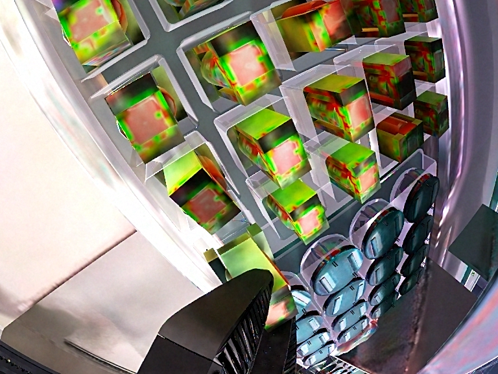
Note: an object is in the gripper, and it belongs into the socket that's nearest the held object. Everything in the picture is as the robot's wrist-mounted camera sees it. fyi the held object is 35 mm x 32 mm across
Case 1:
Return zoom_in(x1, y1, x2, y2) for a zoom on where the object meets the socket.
zoom_in(160, 170, 310, 320)
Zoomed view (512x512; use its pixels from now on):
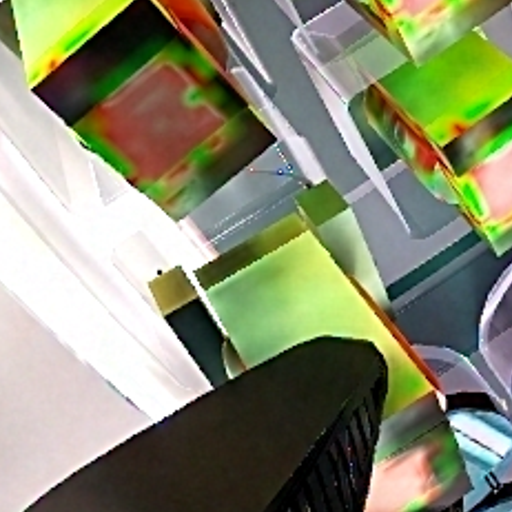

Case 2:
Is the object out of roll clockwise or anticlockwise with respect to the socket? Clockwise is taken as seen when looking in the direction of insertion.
Clockwise

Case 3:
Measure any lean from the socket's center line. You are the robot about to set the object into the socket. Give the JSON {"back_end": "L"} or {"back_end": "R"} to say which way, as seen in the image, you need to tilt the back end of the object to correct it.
{"back_end": "L"}

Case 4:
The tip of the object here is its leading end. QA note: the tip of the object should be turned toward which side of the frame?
Right

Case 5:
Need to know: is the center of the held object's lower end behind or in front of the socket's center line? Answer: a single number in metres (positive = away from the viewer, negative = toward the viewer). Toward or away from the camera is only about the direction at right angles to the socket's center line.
0.0000

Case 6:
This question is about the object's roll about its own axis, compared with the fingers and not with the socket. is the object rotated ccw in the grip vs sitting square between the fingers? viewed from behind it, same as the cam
no

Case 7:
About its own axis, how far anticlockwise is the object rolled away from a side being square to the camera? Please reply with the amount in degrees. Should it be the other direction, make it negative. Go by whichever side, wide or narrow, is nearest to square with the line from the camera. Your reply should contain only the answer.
-3
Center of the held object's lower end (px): (258, 273)
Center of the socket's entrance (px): (252, 262)
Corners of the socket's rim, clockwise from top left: (104, 252), (301, 129), (380, 267), (211, 372)
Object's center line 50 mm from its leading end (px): (391, 470)
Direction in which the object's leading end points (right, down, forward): [-0.42, -0.40, 0.82]
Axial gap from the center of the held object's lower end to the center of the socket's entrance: 0.0034 m
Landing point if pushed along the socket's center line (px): (252, 262)
